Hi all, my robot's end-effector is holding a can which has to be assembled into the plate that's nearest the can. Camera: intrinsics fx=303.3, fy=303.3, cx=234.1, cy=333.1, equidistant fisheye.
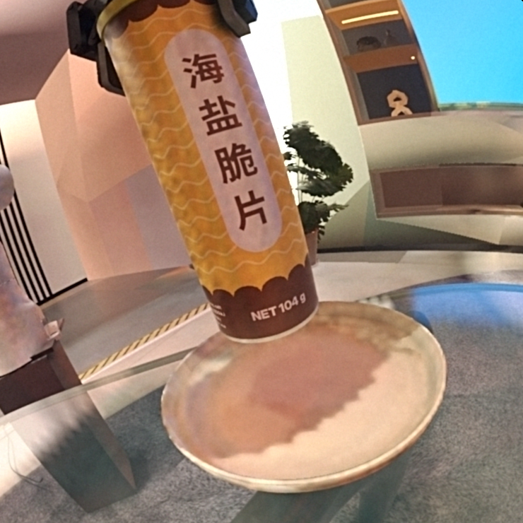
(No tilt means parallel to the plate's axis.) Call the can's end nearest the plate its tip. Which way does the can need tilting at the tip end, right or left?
Left

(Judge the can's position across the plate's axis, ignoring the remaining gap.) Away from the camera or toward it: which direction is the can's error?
Away from the camera.

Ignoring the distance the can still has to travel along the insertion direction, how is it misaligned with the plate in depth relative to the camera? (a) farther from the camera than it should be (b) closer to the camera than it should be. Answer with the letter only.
a

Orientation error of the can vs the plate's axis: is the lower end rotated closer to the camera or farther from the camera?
Farther

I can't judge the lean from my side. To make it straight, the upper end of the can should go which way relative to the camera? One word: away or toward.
away

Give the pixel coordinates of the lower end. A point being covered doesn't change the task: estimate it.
[267, 310]

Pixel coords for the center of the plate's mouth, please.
[298, 359]

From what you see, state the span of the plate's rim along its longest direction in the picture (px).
280

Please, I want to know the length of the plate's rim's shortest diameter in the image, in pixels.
171

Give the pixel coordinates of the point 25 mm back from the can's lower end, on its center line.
[257, 276]

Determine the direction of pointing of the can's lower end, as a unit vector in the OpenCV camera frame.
[0.31, 0.79, 0.53]

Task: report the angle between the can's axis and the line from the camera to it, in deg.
60

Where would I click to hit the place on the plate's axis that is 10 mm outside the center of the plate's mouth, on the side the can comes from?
[296, 347]

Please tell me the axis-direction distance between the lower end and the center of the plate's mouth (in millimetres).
37

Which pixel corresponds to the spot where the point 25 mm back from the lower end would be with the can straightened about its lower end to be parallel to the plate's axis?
[258, 274]

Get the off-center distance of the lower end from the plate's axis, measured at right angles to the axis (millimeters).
16
